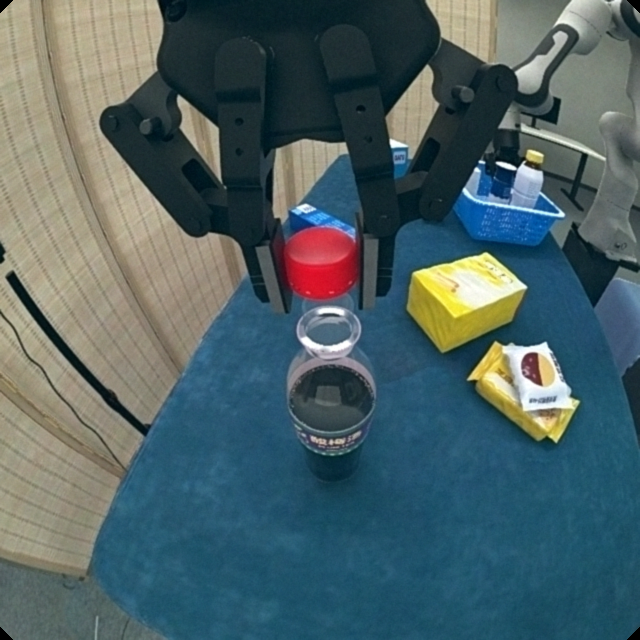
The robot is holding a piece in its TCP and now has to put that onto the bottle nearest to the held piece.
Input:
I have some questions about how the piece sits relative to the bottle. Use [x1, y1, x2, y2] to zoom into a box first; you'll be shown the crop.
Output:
[250, 210, 380, 340]
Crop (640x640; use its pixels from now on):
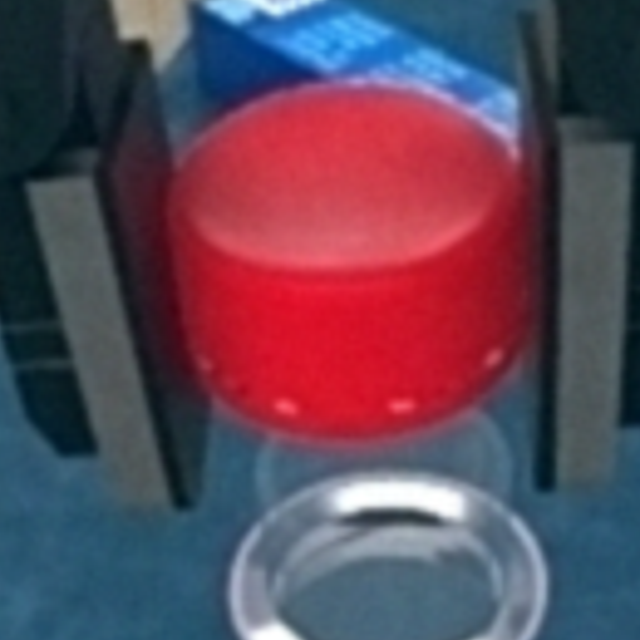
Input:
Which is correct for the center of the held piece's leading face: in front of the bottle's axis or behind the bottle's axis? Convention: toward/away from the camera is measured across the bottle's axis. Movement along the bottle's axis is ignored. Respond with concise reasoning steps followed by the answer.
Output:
Leading end at (356, 320), bottle at (383, 464)
Gap along the axis ≈ 16.4 mm
Pushed straight on, it lands at (363, 454)
Its miss has a component of 11.1 px away from the viewer
Scale that way ≈ 7.04 px/mm
Offset = 11.1 / 7.04 = 1.6 mm
=> behind
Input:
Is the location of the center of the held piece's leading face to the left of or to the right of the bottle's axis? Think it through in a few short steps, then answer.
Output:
Leading end at (356, 320), bottle at (383, 464)
Gap along the axis ≈ 16.4 mm
Pushed straight on, it lands at (363, 454)
Its miss has a component of 18.9 px to the left
Scale that way ≈ 10.32 px/mm
Offset = 18.9 / 10.32 = 1.8 mm
=> left
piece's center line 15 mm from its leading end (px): (343, 188)
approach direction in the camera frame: [0.05, 0.69, 0.72]
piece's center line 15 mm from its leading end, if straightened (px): (348, 180)
